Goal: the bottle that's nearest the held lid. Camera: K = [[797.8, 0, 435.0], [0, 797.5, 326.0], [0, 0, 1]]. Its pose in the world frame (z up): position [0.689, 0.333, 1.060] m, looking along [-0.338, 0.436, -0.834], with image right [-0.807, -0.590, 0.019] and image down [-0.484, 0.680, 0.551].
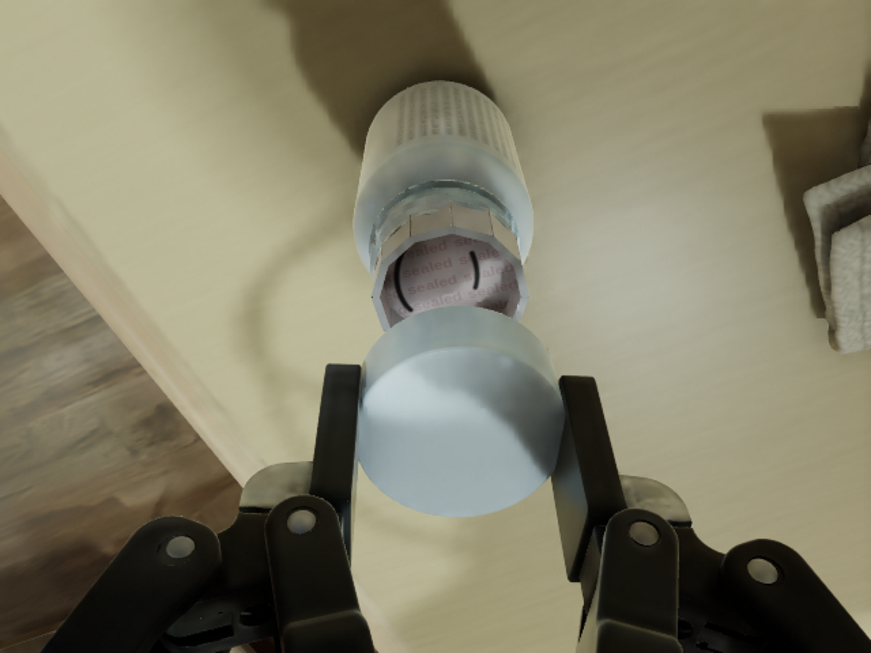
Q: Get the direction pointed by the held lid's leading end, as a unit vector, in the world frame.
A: [-0.04, 0.04, -1.00]
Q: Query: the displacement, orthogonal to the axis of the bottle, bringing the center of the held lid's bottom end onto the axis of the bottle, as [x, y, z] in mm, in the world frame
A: [5.7, -6.8, 0.0]
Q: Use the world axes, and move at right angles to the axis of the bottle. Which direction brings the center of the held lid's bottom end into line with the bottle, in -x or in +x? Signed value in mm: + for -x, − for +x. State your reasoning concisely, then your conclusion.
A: Move right ≈ 0.0 mm, along [-0.77, -0.64, 0.00]
Move away from the camera ≈ -8.9 mm, along [-0.64, 0.77, 0.00]
x: 0.0 × -0.77 + -8.9 × -0.64 = 5.7 mm
Final answer: -5.7
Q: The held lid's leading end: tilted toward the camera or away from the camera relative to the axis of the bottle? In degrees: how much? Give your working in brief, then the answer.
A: Leading end at (457, 392)
10 mm back along its center line: (459, 419)
If it were straight, that would be at (459, 421)
The difference has a component of 2.0 px toward the camera
At about 3.63 px/mm, that's 2.0 / 3.63 = 0.6 mm
Its rear end leans asin(0.6 / 10) = 3° that way, so its leading end points away from the camera
Final answer: away, 3°
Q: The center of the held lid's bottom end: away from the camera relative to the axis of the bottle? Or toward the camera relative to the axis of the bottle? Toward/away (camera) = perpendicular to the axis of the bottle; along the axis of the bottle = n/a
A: away
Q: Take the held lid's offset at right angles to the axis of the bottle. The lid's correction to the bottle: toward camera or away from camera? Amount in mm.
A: Toward camera, 8.9 mm.
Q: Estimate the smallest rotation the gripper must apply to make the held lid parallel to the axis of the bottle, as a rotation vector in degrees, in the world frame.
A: [-2, -2, 0]
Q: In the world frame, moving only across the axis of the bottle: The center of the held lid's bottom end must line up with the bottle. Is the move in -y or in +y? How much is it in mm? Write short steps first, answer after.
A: Move right ≈ 0.0 mm, along [-0.77, -0.64, 0.00]
Move away from the camera ≈ -8.9 mm, along [-0.64, 0.77, 0.00]
y: 0.0 × -0.64 + -8.9 × 0.77 = -6.9 mm
Final answer: -y, 6.9 mm
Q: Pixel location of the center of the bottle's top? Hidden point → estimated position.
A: (450, 297)
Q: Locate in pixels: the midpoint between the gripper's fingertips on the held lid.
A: (458, 398)
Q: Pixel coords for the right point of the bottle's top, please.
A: (529, 292)
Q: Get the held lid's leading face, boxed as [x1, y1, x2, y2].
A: [358, 305, 556, 468]
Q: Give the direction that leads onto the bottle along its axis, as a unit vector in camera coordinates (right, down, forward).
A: [-0.02, -0.55, 0.83]
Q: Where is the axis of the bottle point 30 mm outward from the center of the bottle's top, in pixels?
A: (455, 371)
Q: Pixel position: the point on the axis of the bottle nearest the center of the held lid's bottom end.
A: (454, 359)
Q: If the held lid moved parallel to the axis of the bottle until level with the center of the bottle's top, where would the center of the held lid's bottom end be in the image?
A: (452, 327)
